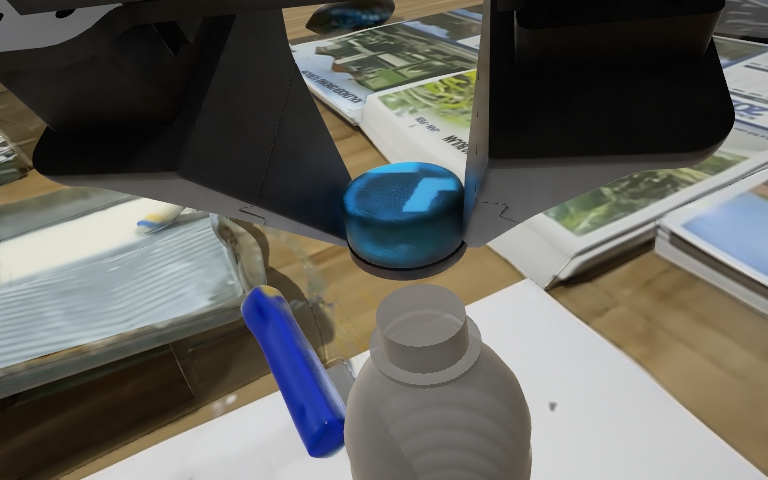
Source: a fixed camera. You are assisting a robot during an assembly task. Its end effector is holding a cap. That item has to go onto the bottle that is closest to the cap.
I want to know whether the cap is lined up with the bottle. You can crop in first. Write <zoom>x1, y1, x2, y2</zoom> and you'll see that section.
<zoom>270, 150, 540, 420</zoom>
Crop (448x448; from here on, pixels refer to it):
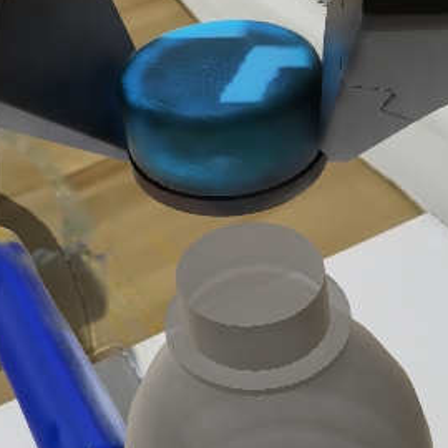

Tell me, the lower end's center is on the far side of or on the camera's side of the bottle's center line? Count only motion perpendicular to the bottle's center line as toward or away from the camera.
Far side

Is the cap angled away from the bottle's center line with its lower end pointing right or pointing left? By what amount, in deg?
0 degrees

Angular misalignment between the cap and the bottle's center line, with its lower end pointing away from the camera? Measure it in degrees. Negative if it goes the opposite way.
1
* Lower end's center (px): (228, 151)
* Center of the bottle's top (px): (249, 270)
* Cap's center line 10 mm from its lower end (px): (222, 99)
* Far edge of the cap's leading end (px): (223, 96)
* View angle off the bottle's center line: 46 degrees
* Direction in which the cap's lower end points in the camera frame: [0.12, 0.80, 0.59]
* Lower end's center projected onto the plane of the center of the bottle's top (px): (240, 260)
